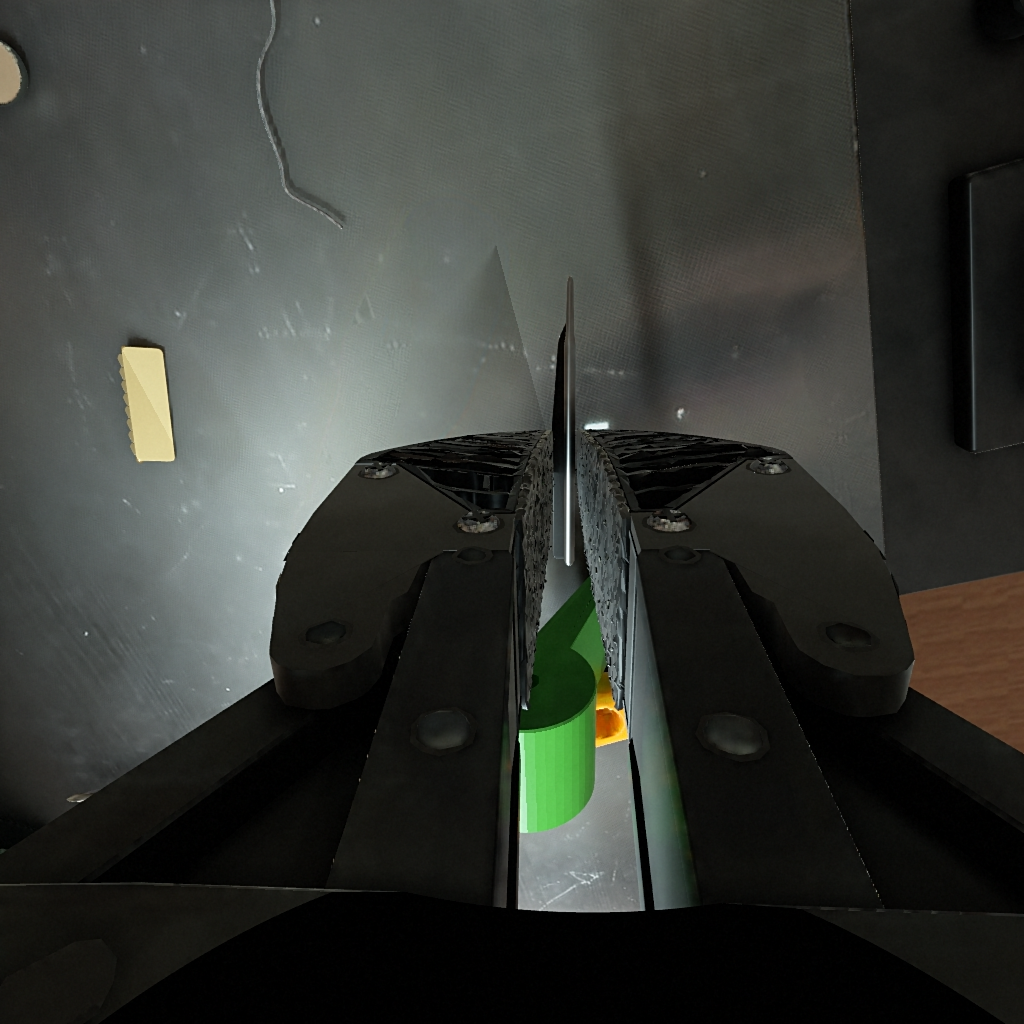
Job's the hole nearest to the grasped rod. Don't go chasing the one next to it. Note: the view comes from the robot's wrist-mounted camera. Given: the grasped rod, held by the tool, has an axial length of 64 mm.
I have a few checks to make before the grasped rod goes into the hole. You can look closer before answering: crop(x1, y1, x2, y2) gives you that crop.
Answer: crop(380, 390, 710, 720)
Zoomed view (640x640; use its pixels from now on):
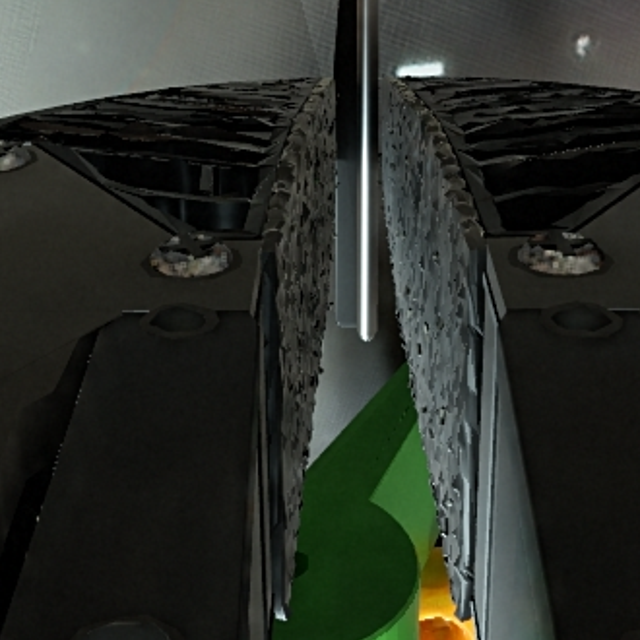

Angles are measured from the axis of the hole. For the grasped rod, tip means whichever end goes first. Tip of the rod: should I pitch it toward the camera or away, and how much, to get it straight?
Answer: Toward, 2°

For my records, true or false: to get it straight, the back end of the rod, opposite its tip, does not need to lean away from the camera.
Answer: False

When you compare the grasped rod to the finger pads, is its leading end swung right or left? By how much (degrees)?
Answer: 0°

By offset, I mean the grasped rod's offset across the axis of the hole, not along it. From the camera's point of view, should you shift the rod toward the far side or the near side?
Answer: The near side

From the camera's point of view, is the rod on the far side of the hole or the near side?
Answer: The far side

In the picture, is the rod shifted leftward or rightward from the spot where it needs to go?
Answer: It's shifted rightward.
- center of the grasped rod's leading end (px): (356, 335)
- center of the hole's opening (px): (278, 560)
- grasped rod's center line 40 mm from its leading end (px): (357, 15)
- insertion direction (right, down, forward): [0.04, 0.91, 0.40]
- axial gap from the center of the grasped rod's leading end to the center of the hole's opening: 28.1 mm
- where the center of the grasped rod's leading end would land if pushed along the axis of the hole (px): (357, 525)
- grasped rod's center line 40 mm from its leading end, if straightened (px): (354, 11)
